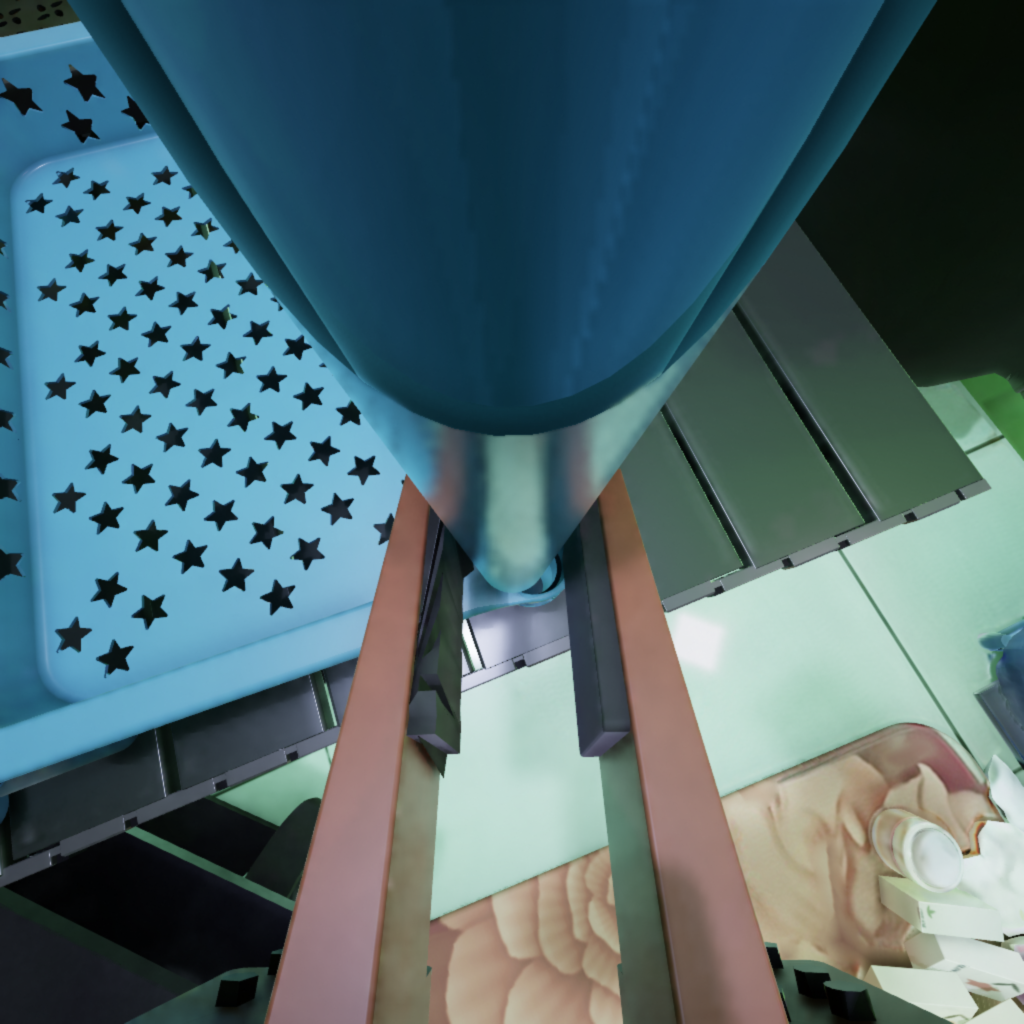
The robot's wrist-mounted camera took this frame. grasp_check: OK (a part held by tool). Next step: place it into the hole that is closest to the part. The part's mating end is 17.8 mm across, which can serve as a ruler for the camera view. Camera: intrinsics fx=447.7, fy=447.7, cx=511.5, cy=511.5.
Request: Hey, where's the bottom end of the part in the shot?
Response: (512, 559)
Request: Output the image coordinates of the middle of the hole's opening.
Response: (533, 557)
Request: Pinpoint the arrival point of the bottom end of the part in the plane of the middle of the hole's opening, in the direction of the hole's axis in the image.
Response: (512, 560)
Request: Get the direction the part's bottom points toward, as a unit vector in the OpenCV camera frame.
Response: [0.00, 0.25, 0.97]
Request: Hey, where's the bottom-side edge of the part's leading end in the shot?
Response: (512, 593)
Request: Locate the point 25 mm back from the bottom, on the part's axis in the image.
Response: (512, 542)
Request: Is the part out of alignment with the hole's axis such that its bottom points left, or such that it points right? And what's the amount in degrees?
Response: 0 degrees
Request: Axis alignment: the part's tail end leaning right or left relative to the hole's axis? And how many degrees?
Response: 0 degrees
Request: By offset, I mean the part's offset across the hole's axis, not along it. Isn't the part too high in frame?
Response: No
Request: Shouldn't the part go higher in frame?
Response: Yes
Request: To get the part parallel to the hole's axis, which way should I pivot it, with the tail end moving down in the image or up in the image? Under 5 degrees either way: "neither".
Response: neither
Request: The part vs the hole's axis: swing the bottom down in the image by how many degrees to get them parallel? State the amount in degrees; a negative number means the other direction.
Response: 1
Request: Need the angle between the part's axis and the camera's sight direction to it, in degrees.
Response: 9
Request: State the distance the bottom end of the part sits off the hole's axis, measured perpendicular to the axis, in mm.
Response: 6
